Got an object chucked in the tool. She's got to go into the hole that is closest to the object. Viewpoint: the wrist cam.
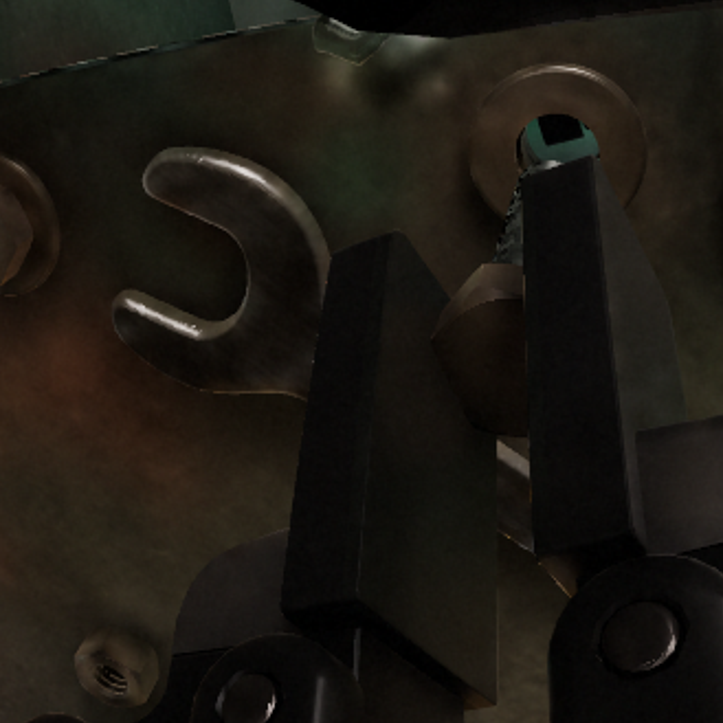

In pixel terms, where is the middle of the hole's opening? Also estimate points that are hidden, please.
x=556, y=154
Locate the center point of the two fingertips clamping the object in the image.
x=508, y=286
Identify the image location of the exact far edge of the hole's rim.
x=546, y=193
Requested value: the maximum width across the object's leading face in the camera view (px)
71 px
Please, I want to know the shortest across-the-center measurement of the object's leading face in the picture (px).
65 px
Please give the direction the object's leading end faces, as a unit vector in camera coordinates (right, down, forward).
[0.02, -0.39, 0.92]
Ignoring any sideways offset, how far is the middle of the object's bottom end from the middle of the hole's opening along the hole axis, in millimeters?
3.4 mm
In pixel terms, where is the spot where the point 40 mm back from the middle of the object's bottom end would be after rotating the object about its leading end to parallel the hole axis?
x=518, y=323
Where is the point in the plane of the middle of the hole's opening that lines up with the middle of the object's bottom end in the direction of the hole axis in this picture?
x=552, y=183
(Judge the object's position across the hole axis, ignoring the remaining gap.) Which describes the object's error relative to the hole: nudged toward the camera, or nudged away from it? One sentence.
It's nudged away from the camera.
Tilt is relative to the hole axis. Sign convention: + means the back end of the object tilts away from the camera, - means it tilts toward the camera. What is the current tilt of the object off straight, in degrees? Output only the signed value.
+1.6
